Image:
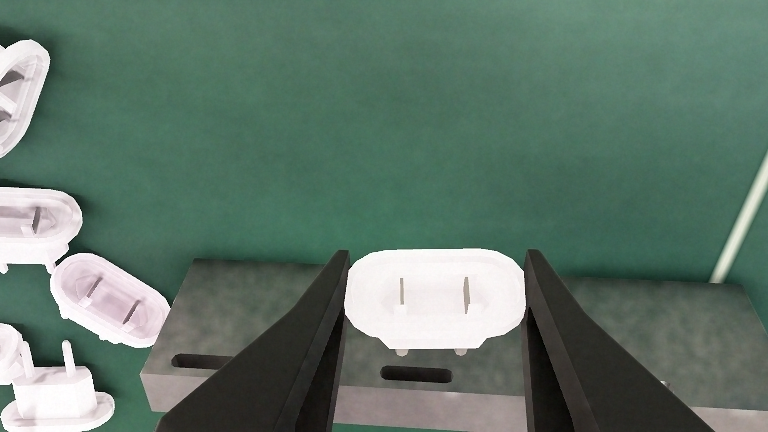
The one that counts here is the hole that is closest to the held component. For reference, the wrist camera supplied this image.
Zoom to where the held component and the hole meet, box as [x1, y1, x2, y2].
[310, 162, 580, 432]
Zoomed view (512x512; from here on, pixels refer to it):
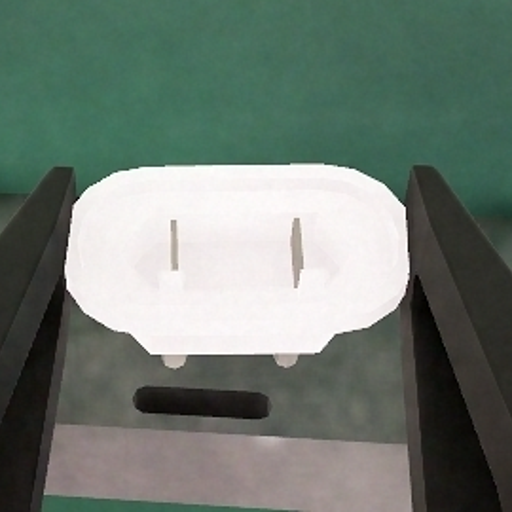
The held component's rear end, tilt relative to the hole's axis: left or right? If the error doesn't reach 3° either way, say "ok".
ok
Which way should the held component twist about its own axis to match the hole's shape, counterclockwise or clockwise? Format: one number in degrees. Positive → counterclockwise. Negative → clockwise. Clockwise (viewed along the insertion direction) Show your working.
Across its leading end, its midline runs from (163, 360) to (295, 359)
Matched to the hole, that would run from (164, 356) to (295, 363)
So it's rolled about 4° counterclockwise
Answer: -4
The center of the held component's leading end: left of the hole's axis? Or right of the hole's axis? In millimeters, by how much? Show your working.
Leading end at (229, 360), hole at (202, 402)
Gap along the axis ≈ 13.5 mm
Pushed straight in, it lands at (226, 415)
Its miss has a component of 25.3 px right
Scale that way ≈ 6.03 px/mm
Offset = 25.3 / 6.03 = 4.2 mm
Answer: Right, 4.2 mm
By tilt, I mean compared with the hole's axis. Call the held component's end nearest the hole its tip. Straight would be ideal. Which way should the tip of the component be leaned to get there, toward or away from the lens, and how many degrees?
Toward the lens, 18°
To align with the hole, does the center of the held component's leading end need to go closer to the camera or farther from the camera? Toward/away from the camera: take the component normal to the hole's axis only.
Farther
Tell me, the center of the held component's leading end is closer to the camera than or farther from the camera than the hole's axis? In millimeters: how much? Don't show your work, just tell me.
Closer, 2.4 mm
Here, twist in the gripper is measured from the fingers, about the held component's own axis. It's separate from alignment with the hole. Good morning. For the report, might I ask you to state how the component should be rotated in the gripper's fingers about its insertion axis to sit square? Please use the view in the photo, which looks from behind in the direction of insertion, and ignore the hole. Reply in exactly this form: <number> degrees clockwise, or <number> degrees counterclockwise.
4 degrees clockwise
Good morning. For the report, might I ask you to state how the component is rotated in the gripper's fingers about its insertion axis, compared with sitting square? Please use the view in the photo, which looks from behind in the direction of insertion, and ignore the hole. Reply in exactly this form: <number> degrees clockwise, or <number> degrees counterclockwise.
4 degrees counterclockwise
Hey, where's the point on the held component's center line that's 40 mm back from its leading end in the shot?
(237, 236)
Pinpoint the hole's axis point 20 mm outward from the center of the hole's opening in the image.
(204, 319)
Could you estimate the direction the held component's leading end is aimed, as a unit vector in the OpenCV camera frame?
[0.03, 0.58, 0.82]
